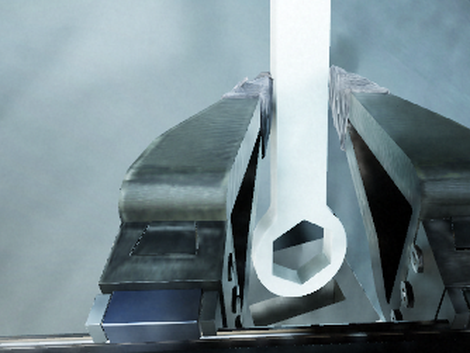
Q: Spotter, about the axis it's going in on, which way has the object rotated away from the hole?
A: Clockwise

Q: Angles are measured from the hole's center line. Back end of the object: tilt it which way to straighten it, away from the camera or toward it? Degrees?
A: Toward the camera, 11.0°

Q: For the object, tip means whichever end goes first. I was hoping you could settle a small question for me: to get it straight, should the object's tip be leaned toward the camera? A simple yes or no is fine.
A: No

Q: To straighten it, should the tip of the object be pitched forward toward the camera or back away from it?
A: The tip should be pitched back away from the camera.

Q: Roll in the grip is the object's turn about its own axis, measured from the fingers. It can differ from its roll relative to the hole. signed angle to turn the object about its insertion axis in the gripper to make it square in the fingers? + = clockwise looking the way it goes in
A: +15.9°

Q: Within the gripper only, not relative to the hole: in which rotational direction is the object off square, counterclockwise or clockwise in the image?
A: Counterclockwise
